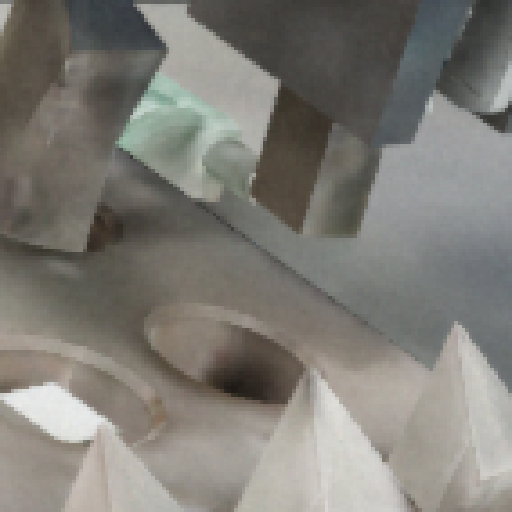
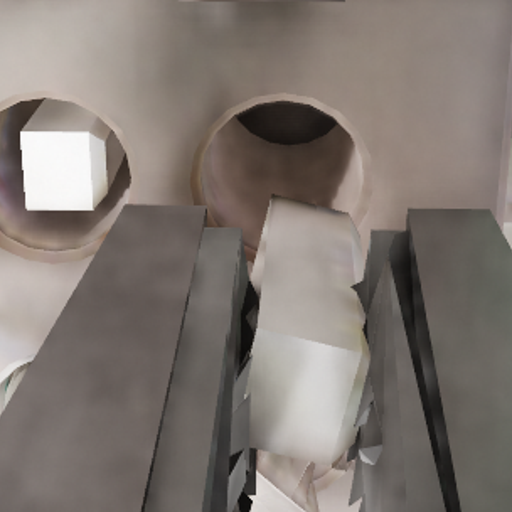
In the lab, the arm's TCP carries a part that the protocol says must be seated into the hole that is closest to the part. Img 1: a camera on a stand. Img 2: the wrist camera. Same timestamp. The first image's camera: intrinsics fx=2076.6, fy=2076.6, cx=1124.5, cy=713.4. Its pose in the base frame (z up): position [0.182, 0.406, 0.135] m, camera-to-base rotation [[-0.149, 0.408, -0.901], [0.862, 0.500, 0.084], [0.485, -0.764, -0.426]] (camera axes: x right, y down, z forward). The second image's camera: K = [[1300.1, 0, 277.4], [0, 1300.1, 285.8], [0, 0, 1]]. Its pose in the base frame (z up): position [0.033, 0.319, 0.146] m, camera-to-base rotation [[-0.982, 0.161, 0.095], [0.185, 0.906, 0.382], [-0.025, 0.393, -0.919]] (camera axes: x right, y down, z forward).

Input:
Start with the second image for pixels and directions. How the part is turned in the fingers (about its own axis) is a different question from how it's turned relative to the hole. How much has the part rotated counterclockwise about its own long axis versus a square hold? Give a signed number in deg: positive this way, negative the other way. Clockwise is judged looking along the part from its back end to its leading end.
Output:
-14
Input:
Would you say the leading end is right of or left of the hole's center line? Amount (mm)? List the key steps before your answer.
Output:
Leading end at (306, 249), hole at (281, 182)
Gap along the axis ≈ 12.0 mm
Pushed straight in, it lands at (307, 188)
Its miss has a component of 25.5 px right
Scale that way ≈ 13.82 px/mm
Offset = 25.5 / 13.82 = 1.8 mm
Answer: right, 1.8 mm
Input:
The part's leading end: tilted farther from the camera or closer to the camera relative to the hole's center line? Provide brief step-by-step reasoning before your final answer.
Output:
If it were straight, the part would be seen about 21° from end-on
It's seen about 18° from end-on
Its back end leans 21 - 18 = 3° closer to the camera, so its leading end points farther from the camera
Answer: farther
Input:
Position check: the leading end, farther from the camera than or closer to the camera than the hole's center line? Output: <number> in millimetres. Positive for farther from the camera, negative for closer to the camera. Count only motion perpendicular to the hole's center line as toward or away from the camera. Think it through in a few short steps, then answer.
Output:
The second image: leading end at (306, 249), hole at (281, 182)
The first image: leading end at (309, 216), hole at (237, 353)
Let g be the gap along the axis, d the offset away from the second image's camera, and s the offset to the right in the second image
s ≈ 1.8 mm
In the second image it looks 4.2 mm out along the axis: 0.32 g + 0.95 d - 0.03 s = 4.2
In the first image it looks 11.3 mm out along the axis: 0.89 g - 0.26 d + 0.37 s = 11.3
Solving: g = 12.1 mm, d = 0.4 mm
Answer: +0.4
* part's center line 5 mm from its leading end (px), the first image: (327, 154)
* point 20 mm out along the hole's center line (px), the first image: (322, 117)
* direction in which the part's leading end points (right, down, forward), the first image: [-0.43, 0.80, 0.42]
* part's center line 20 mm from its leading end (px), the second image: (304, 370)
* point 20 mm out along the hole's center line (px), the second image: (274, 291)
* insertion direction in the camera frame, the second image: [0.02, -0.39, 0.92]
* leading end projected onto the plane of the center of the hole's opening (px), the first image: (258, 353)
